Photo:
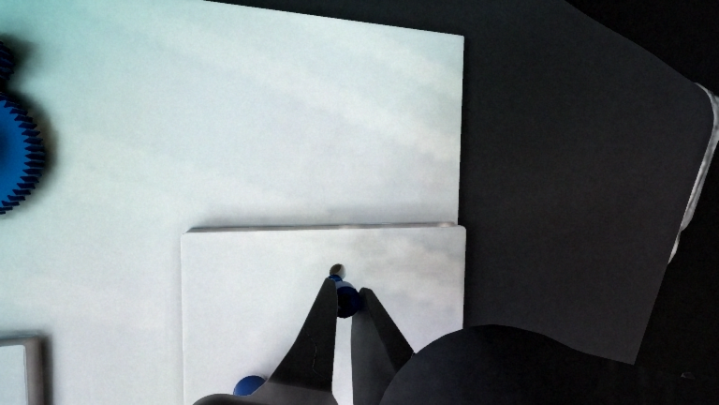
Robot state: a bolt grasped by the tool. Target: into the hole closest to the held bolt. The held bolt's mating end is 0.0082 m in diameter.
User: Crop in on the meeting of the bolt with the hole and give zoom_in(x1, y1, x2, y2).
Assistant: zoom_in(270, 230, 370, 330)
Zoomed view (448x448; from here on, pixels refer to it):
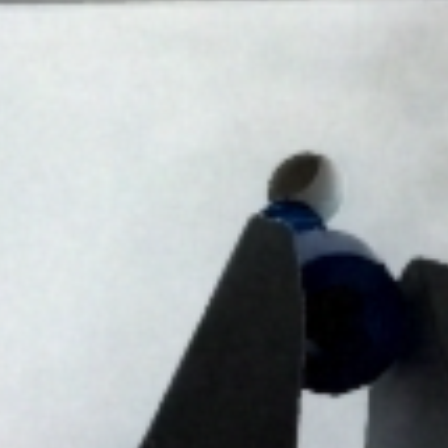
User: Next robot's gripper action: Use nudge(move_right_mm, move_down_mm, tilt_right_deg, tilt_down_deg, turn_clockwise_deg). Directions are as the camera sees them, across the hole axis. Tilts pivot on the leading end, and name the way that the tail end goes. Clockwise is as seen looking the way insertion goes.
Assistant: nudge(5.7, 0.1, 1, 2, 0)
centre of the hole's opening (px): x=307, y=190
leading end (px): x=285, y=236
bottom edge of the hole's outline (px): x=307, y=228
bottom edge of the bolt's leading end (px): x=285, y=275
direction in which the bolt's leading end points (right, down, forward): [-0.23, -0.04, 0.97]
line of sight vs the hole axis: 19°
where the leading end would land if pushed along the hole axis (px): x=258, y=193
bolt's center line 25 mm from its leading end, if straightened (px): x=335, y=318
